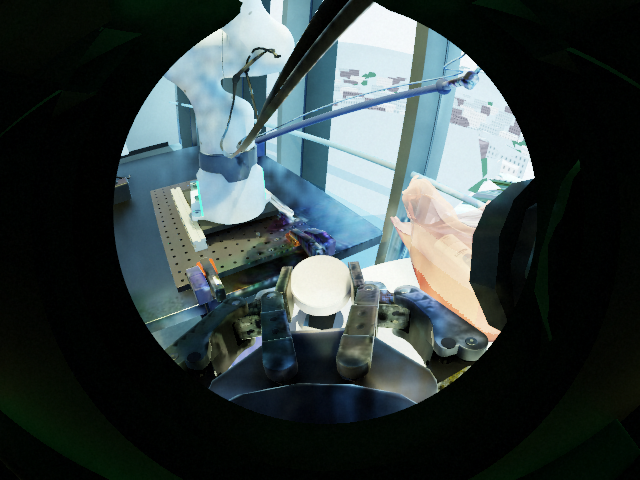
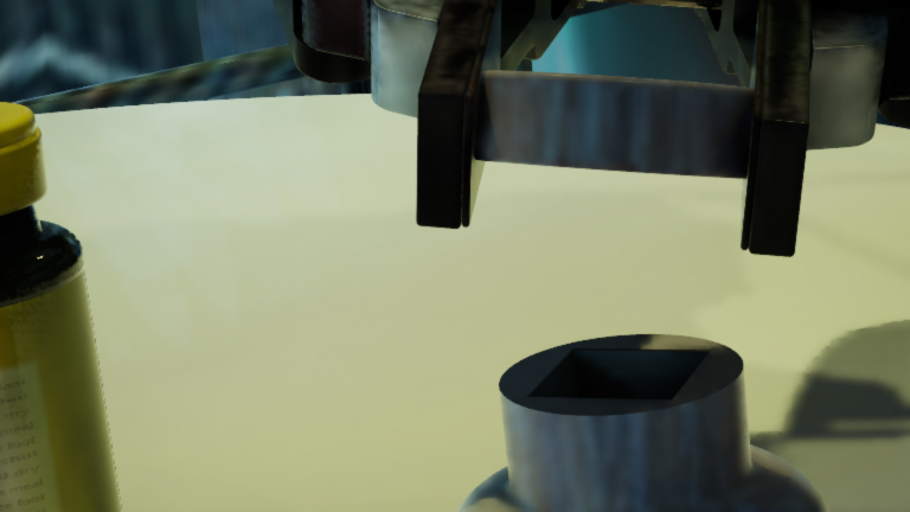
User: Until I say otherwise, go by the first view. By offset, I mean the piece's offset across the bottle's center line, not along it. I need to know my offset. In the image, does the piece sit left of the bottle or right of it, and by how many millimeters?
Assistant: Left of it, 1.7 mm

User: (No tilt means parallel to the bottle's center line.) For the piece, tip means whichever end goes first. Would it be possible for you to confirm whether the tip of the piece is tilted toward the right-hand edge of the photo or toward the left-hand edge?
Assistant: It is tilted toward the right-hand edge.

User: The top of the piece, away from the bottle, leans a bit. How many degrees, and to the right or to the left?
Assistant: 6.8° to the left

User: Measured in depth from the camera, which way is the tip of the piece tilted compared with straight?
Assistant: Away from the camera

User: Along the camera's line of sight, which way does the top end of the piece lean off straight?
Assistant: Toward the camera
